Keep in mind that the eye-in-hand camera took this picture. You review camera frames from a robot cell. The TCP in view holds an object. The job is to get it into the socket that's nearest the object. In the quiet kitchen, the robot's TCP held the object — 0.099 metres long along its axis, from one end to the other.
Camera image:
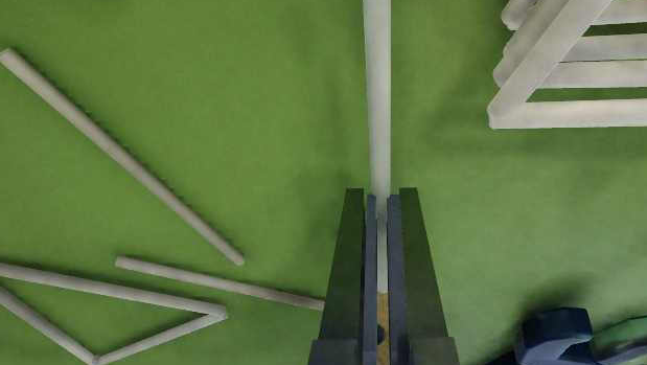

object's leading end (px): (383, 288)
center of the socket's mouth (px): (373, 334)
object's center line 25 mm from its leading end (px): (382, 242)
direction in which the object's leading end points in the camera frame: [-0.01, 0.65, 0.76]
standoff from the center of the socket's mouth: 18 mm
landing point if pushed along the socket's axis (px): (385, 315)

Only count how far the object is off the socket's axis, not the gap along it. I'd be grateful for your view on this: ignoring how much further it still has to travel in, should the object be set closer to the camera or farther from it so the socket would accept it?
closer

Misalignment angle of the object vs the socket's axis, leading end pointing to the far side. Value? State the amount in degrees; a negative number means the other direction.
0.9

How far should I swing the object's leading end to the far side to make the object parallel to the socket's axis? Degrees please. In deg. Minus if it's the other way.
-0.9

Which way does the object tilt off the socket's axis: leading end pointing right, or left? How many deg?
1.2 degrees left
